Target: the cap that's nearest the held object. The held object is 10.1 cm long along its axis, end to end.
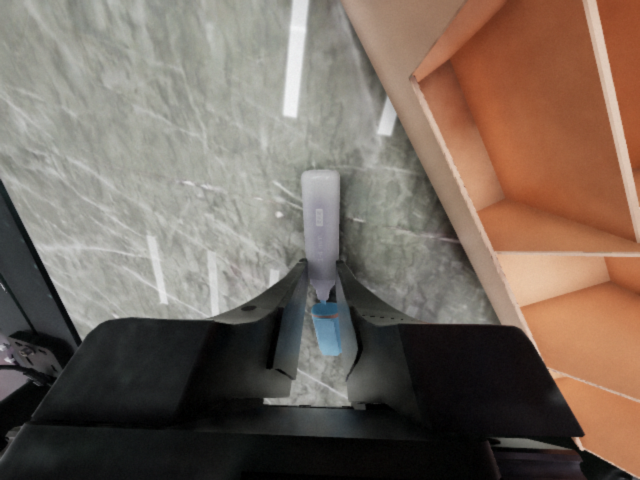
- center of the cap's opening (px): [325, 308]
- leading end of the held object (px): [324, 303]
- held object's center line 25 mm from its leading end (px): [323, 277]
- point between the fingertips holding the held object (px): [321, 253]
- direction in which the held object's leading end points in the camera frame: [0.02, 0.91, 0.41]
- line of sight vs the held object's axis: 48°
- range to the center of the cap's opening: 17.4 cm
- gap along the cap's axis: 5.1 mm
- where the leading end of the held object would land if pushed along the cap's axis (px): [325, 308]
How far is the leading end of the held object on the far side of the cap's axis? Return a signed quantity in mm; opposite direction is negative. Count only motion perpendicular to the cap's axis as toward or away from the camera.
-0.2
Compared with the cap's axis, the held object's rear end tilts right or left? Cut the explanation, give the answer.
right
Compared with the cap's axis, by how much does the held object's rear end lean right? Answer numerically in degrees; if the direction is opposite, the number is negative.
8
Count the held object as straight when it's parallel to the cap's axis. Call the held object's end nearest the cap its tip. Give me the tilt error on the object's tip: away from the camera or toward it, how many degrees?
Away from the camera, 3°
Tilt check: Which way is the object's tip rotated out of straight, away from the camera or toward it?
The tip is rotated 3° away from the camera.
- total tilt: 8°
